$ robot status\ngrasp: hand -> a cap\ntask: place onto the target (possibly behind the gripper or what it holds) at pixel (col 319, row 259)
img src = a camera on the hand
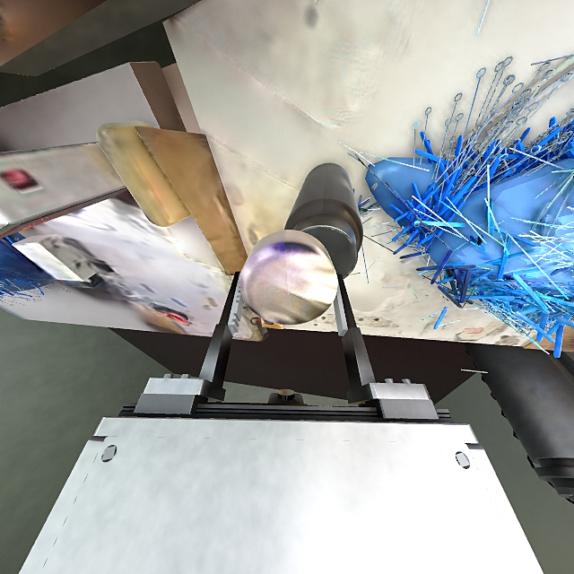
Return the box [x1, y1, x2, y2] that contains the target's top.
[284, 225, 358, 286]

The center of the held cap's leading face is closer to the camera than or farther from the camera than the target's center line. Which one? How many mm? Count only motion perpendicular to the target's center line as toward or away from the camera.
8 mm farther

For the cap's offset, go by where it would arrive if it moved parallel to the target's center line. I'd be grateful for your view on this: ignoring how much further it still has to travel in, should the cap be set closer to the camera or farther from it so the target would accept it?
closer

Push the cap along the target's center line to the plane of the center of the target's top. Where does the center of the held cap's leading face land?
[291, 262]

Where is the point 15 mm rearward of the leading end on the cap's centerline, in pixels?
[288, 282]

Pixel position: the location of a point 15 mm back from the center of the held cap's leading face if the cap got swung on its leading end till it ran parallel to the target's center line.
[285, 284]

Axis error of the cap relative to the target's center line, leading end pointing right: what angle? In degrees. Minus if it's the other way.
-7.8

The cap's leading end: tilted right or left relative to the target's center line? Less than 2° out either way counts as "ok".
left

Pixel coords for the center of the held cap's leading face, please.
[288, 272]

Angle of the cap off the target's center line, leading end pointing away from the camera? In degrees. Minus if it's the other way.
10.2

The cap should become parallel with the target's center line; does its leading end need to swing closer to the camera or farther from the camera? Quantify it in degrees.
10.2° closer

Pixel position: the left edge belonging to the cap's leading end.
[246, 267]

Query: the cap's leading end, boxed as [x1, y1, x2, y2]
[247, 229, 331, 304]
